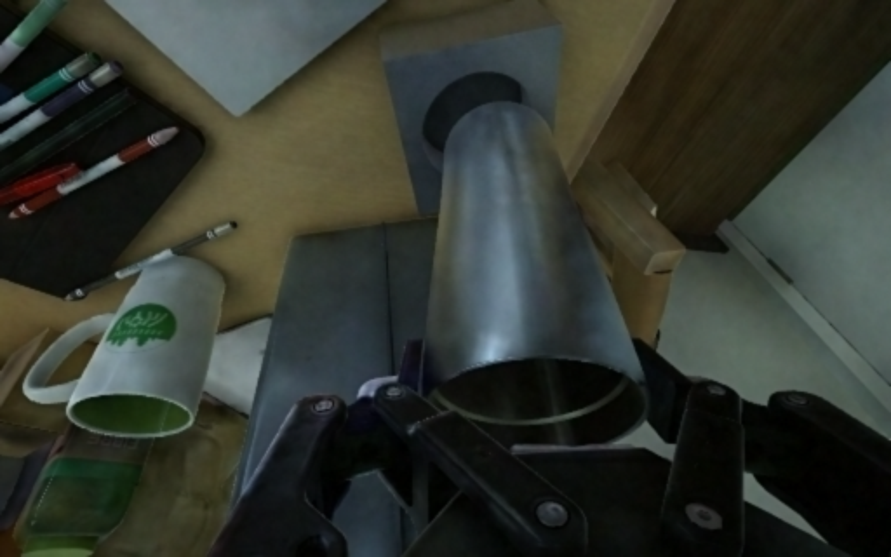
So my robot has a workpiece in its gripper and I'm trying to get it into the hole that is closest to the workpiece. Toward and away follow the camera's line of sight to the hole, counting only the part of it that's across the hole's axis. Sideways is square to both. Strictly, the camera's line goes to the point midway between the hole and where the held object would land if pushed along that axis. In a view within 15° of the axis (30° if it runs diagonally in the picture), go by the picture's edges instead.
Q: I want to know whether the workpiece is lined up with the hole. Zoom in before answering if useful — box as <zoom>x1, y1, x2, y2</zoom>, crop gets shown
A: <zoom>330, 0, 860, 530</zoom>
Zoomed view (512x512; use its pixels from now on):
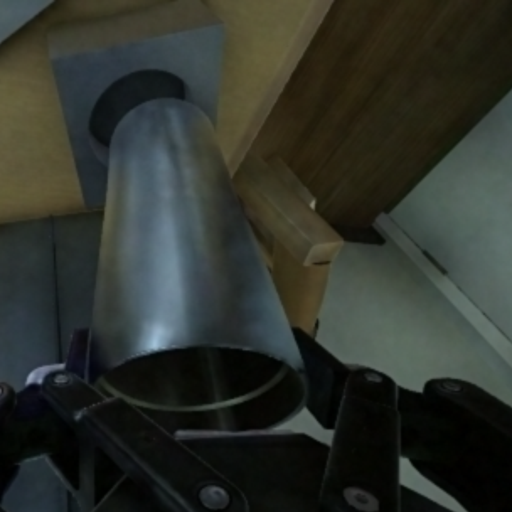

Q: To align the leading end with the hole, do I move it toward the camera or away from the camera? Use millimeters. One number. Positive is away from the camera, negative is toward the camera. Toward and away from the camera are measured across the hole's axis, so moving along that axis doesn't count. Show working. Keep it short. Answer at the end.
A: Leading end at (162, 150), hole at (143, 128)
Gap along the axis ≈ 14.3 mm
Pushed straight in, it lands at (157, 139)
Its miss has a component of 16.5 px away from the camera
Scale that way ≈ 1.21 px/mm
Offset = 16.5 / 1.21 = 13.6 mm
So: -13.6

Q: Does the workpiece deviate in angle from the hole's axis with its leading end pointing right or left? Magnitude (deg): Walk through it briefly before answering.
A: Leading end at (162, 150)
50 mm back along its center line: (167, 189)
If it were straight, that would be at (181, 192)
The difference has a component of 11.8 px left
At about 1.64 px/mm, that's 11.8 / 1.64 = 7.2 mm
Its tail end leans asin(7.2 / 50) = 8° that way, so its leading end points right
So: right, 8°

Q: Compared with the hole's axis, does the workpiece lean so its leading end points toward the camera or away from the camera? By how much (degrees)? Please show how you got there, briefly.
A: Leading end at (162, 150)
50 mm back along its center line: (167, 189)
If it were straight, that would be at (181, 192)
The difference has a component of 7.4 px toward the camera
At about 1.22 px/mm, that's 7.4 / 1.22 = 6.1 mm
Its tail end leans asin(6.1 / 50) = 7° that way, so its leading end points away from the camera
So: away, 7°
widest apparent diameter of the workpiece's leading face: 106 px
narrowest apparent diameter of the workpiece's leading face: 94 px
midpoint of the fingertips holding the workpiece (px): (182, 336)
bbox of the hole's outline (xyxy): [88, 69, 198, 175]
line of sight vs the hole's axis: 31°
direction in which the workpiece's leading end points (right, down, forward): [0.03, -0.71, 0.70]
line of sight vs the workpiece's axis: 29°
